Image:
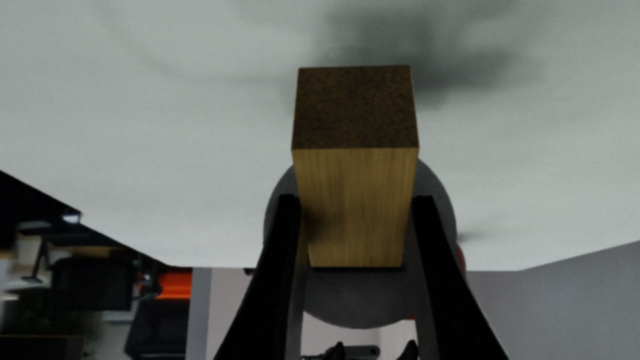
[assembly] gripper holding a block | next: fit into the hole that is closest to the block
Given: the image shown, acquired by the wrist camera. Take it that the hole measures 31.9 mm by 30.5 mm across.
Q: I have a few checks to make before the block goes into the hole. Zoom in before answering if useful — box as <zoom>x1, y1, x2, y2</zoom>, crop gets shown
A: <zoom>250, 60, 520, 330</zoom>
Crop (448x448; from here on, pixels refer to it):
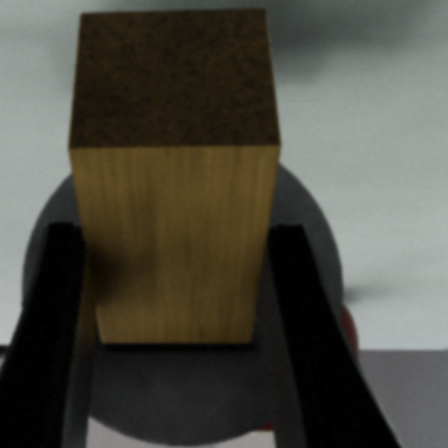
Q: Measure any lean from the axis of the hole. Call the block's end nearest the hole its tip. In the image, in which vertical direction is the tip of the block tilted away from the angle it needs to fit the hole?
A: Down
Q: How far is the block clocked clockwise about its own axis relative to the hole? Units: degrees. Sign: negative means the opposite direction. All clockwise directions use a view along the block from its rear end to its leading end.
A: 0.5
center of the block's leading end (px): (175, 281)
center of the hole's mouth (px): (180, 279)
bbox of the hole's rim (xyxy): [104, 208, 260, 352]
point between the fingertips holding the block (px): (174, 255)
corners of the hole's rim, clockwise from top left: (105, 210), (253, 208), (260, 351), (104, 352)
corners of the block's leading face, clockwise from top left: (106, 225), (243, 224), (252, 343), (100, 343)
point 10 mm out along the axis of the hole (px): (180, 269)
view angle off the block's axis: 30.8 deg
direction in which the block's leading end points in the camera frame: [0.06, 0.59, 0.80]
